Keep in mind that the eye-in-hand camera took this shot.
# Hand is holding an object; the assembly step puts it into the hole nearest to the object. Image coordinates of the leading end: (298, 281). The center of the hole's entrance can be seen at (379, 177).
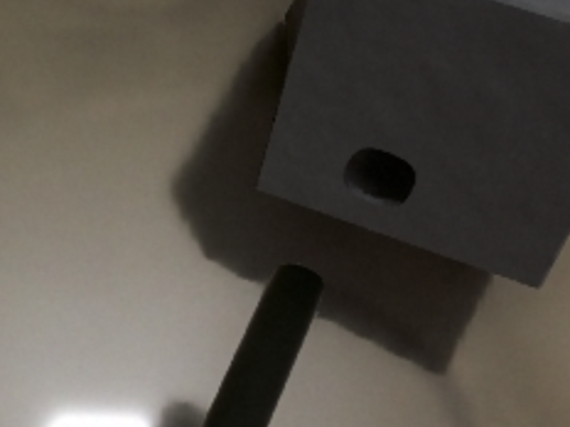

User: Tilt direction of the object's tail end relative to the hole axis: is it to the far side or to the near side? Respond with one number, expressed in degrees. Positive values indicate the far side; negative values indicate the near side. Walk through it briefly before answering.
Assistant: If it were straight, the object would be seen about 46° from end-on
It's seen about 41° from end-on
Its tail end leans 46 - 41 = 5° to the near side, so its leading end points to the far side
Answer: -5
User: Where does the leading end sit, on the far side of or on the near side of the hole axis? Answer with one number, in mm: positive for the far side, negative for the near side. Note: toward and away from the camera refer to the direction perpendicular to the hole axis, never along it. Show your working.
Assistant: Leading end at (298, 281), hole at (379, 177)
Gap along the axis ≈ 26.2 mm
Pushed straight in, it lands at (352, 166)
Its miss has a component of 0.8 px to the near side
Scale that way ≈ 5.14 px/mm
Offset = 0.8 / 5.14 = 0.2 mm
Answer: -0.2
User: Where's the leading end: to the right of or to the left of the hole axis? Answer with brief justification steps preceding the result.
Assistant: Leading end at (298, 281), hole at (379, 177)
Gap along the axis ≈ 26.2 mm
Pushed straight in, it lands at (352, 166)
Its miss has a component of 28.6 px left
Scale that way ≈ 6.81 px/mm
Offset = 28.6 / 6.81 = 4.2 mm
Answer: Left
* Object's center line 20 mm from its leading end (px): (258, 373)
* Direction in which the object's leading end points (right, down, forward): [0.42, -0.64, 0.64]
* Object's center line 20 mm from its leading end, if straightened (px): (251, 381)
